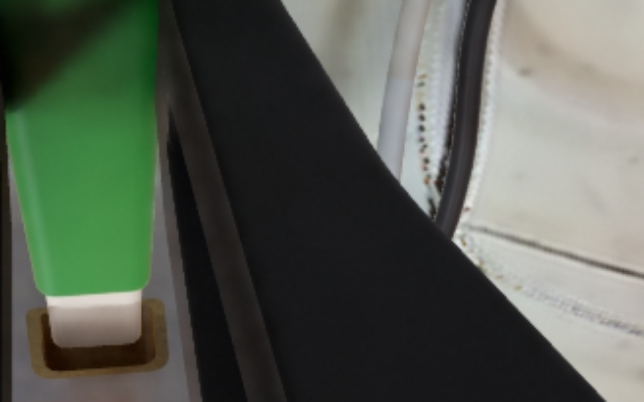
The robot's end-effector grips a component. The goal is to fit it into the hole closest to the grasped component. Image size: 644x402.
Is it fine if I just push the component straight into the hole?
No. Tilt the component's rear end 26.7° away from the camera, pivoting on its leading end. Then push it straight in.
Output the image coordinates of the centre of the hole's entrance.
(97, 338)
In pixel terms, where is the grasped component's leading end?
(95, 319)
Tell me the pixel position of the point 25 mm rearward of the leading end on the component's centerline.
(88, 227)
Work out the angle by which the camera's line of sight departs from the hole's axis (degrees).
45.9°
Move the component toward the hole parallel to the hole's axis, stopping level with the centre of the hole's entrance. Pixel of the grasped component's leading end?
(96, 337)
